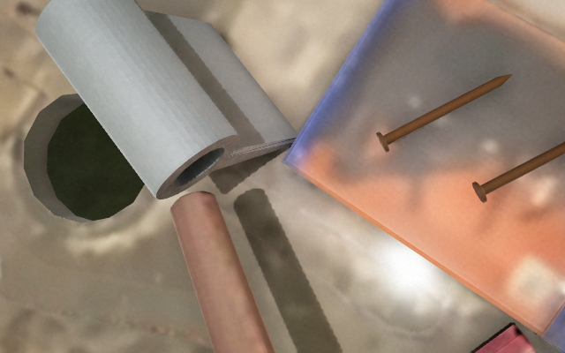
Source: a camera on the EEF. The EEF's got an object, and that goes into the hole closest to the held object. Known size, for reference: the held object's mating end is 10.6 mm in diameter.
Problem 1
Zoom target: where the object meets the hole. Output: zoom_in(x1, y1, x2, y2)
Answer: zoom_in(50, 53, 350, 353)
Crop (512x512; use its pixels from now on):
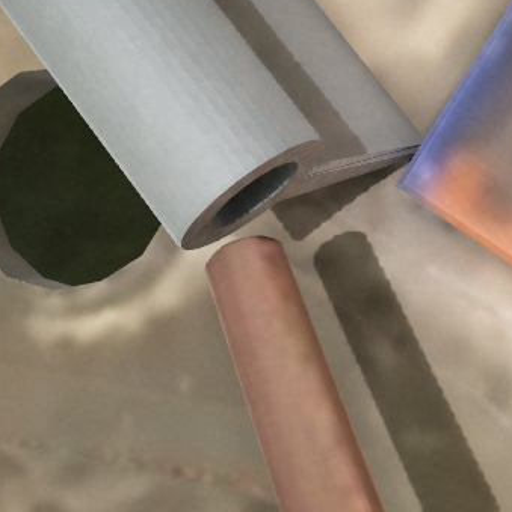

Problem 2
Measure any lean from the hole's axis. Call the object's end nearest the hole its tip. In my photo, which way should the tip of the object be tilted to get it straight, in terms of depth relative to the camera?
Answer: Toward the camera

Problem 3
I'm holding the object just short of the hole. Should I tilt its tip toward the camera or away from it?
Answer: Toward the camera.

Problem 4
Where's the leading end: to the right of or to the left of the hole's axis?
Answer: left

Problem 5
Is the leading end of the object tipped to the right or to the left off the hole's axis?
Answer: right

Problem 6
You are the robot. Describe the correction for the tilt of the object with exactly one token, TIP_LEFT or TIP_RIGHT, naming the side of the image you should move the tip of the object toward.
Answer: TIP_LEFT

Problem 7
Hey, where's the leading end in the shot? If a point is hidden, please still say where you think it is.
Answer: (241, 251)

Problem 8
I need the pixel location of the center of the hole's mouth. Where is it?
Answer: (254, 195)

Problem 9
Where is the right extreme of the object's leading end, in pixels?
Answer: (279, 235)

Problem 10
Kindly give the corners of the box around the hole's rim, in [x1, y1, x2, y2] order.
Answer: [210, 161, 298, 228]

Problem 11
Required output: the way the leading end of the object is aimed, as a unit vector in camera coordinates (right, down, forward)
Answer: [-0.36, -0.85, 0.40]

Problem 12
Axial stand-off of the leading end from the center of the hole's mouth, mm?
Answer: 4 mm

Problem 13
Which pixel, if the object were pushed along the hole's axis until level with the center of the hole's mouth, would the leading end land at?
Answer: (221, 224)
